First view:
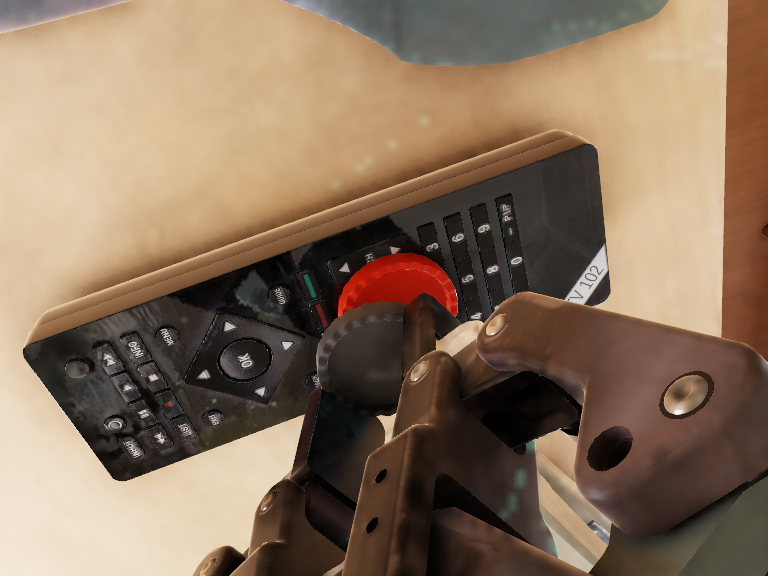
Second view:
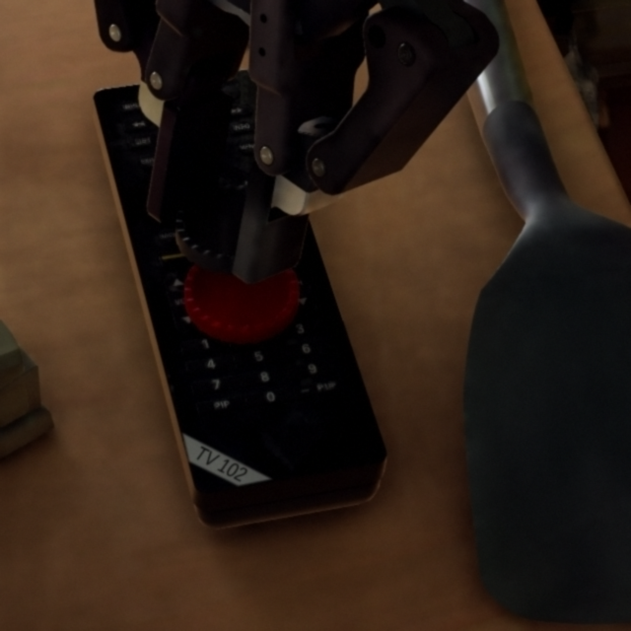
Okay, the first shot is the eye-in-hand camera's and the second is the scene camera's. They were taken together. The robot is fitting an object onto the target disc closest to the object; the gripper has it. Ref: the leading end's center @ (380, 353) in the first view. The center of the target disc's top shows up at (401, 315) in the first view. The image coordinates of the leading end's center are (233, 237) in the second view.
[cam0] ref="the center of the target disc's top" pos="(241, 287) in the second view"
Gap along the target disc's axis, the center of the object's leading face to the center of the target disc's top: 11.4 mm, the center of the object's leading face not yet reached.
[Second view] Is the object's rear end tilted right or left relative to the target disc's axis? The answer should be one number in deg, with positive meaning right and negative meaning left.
-1
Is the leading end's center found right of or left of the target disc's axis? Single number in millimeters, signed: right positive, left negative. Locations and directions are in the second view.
-2.8
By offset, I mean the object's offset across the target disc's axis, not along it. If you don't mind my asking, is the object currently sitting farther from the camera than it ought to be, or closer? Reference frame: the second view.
farther
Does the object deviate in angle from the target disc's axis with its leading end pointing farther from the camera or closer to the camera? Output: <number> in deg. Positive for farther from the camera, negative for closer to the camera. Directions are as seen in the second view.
-7
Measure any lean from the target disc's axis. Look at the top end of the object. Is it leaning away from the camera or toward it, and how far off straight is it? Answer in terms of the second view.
Away from the camera, 7 degrees
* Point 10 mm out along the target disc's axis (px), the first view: (410, 336)
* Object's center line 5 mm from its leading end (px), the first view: (382, 365)
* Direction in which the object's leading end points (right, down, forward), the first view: [-0.12, -0.53, 0.84]
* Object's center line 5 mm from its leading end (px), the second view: (233, 224)
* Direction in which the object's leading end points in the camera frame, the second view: [-0.03, 0.73, 0.68]
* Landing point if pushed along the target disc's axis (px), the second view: (232, 264)
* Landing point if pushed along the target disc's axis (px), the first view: (370, 329)
